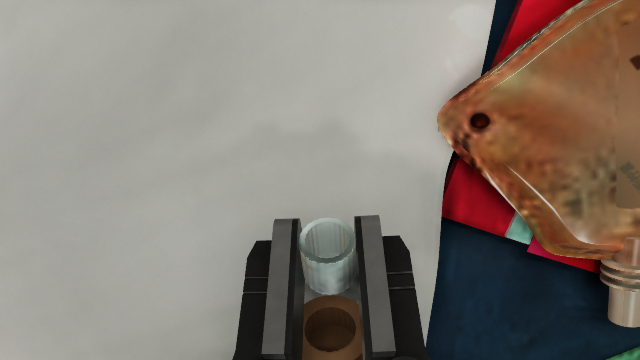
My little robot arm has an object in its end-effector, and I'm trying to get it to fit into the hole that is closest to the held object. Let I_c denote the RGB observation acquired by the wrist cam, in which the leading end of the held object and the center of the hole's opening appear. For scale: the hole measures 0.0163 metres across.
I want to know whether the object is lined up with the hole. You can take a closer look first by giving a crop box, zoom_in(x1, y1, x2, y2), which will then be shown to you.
zoom_in(280, 150, 490, 360)
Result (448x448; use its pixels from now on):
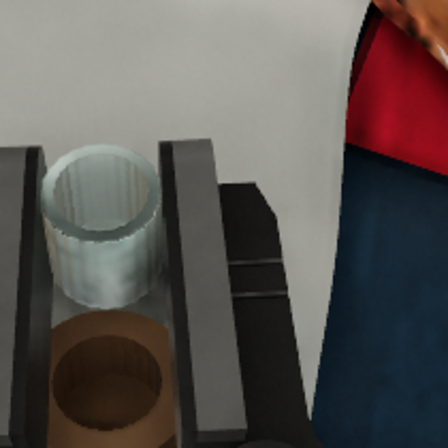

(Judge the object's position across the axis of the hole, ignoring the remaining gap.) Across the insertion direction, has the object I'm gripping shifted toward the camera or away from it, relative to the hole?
It has shifted away from the camera.

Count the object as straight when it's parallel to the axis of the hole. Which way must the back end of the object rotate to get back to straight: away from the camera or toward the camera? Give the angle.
Away from the camera, 9.8°

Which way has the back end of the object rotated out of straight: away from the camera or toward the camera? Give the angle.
Toward the camera, 9.8°
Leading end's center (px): (107, 261)
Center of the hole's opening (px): (106, 380)
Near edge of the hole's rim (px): (111, 430)
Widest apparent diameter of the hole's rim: 110 px
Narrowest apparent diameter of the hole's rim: 95 px
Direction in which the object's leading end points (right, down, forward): [0.07, 0.69, 0.72]
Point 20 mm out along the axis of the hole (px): (96, 291)
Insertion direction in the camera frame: [0.08, 0.80, 0.59]

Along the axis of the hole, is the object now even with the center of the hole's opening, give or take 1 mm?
No
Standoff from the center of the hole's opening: 21.0 mm
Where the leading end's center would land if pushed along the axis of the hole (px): (116, 355)
